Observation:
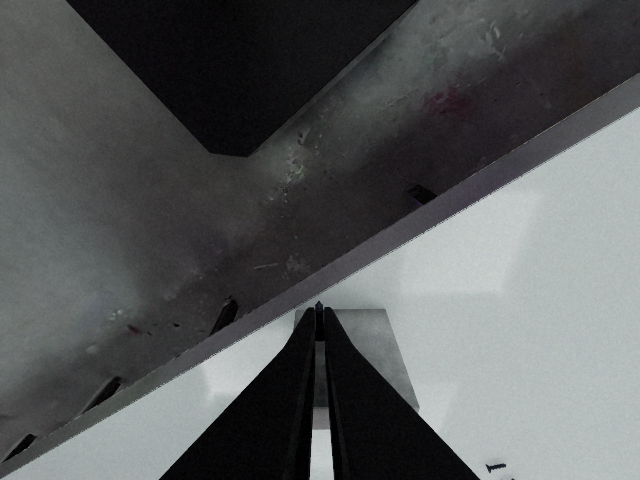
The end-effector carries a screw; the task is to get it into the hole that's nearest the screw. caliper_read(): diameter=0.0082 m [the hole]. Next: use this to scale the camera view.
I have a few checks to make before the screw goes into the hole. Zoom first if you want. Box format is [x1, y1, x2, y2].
[230, 260, 380, 410]
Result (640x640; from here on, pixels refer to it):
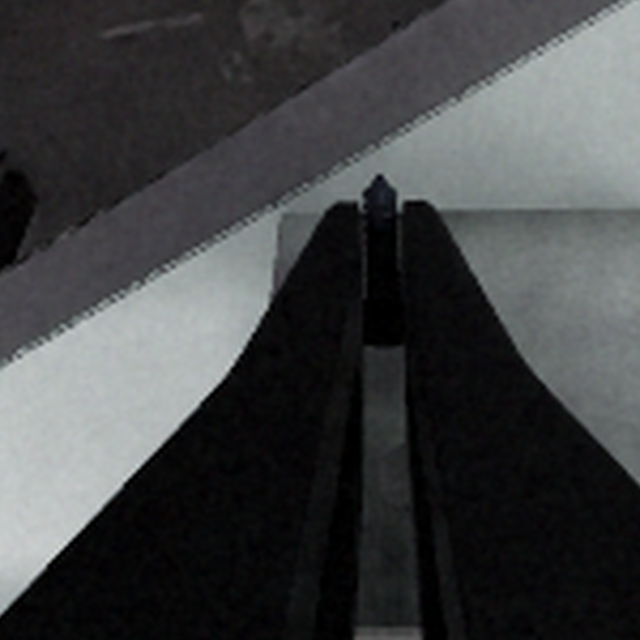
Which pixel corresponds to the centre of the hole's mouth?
(413, 475)
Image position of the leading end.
(383, 323)
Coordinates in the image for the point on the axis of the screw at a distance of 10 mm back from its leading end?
(381, 245)
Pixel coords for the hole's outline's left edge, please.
(376, 475)
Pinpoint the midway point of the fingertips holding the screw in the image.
(382, 246)
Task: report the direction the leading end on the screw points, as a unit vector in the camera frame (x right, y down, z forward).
[0.02, 0.93, 0.36]
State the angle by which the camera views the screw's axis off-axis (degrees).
47
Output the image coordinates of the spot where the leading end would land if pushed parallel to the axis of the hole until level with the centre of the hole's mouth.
(386, 445)
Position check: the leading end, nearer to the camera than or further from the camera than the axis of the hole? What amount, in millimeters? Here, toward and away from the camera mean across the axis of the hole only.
4 mm further
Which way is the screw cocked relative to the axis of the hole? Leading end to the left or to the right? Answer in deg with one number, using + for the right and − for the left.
0
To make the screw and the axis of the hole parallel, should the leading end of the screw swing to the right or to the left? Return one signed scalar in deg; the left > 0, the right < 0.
0
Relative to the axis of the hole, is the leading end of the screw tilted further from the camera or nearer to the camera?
nearer
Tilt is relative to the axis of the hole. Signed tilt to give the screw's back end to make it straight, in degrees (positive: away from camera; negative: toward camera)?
-6°
